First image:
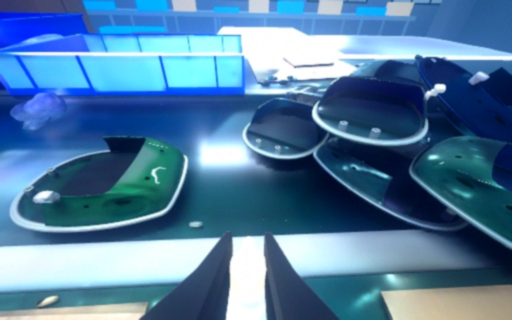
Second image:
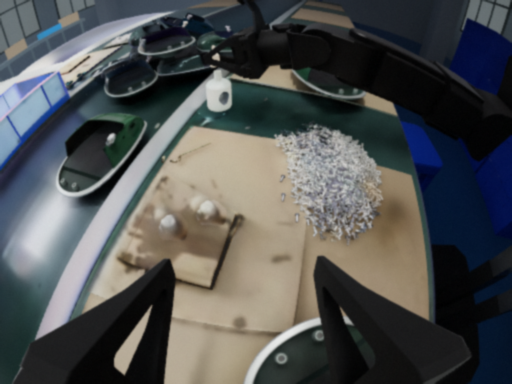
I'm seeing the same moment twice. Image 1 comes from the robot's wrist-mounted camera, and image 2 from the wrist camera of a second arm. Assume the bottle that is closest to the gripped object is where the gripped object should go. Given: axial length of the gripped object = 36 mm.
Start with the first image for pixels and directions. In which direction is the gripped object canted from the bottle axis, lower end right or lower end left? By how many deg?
Right, 0.7°
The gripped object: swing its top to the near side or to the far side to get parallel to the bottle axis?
Near side
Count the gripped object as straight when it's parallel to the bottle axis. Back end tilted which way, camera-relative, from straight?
Away from the camera.
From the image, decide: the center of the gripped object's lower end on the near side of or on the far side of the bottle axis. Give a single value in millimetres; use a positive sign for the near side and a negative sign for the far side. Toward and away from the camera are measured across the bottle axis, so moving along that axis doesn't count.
-2.1
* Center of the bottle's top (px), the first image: (251, 297)
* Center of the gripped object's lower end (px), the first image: (247, 283)
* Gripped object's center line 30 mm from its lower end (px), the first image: (246, 248)
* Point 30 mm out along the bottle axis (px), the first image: (252, 271)
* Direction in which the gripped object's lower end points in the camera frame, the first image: [-0.01, 0.83, 0.57]
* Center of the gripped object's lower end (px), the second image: (215, 65)
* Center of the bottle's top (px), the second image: (217, 71)
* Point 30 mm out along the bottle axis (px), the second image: (216, 55)
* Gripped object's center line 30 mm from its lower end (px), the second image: (213, 49)
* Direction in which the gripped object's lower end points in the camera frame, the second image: [0.04, 0.62, 0.79]
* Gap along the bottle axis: 11.7 mm
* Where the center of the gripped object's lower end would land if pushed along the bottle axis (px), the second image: (215, 71)
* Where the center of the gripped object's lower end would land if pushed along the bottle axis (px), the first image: (248, 293)
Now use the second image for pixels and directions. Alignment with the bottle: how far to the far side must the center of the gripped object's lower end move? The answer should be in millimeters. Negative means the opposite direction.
0.8
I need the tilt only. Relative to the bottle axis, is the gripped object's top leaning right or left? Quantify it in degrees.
Left, 3.2°
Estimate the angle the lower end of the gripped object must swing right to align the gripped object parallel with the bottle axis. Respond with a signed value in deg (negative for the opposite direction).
-3.2
